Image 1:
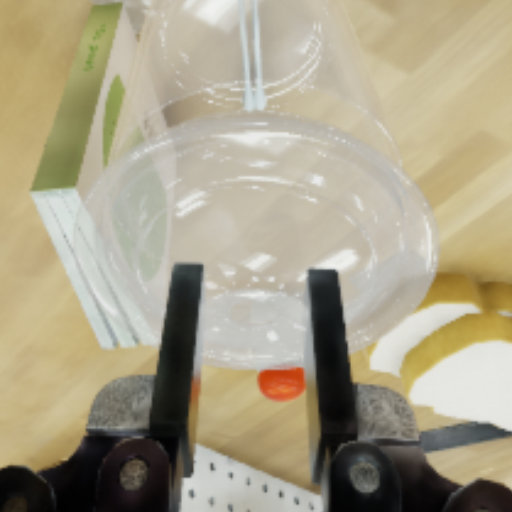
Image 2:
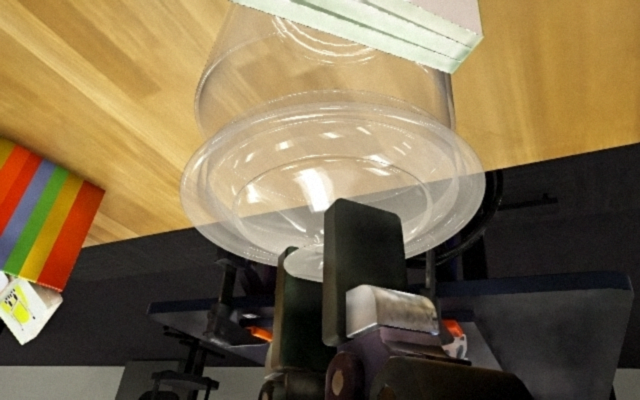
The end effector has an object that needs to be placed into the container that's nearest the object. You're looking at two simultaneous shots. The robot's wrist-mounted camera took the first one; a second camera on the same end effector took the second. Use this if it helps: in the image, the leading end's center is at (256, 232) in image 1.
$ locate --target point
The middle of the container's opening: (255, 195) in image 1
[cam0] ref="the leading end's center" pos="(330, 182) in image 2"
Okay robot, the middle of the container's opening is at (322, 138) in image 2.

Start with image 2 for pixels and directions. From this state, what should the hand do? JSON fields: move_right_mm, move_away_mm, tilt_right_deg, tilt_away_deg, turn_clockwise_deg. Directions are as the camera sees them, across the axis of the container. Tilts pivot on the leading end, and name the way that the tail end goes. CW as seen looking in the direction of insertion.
{"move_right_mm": -4.7, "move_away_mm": -1.3, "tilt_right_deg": -7, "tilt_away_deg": 1, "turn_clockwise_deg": 0}
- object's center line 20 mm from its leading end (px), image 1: (254, 294)
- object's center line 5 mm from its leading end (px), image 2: (331, 194)
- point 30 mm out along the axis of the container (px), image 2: (312, 212)
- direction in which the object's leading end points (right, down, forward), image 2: [-0.01, -0.84, 0.54]
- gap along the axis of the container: 17 mm
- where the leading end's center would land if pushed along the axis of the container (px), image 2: (335, 142)
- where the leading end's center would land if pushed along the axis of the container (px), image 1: (253, 184)
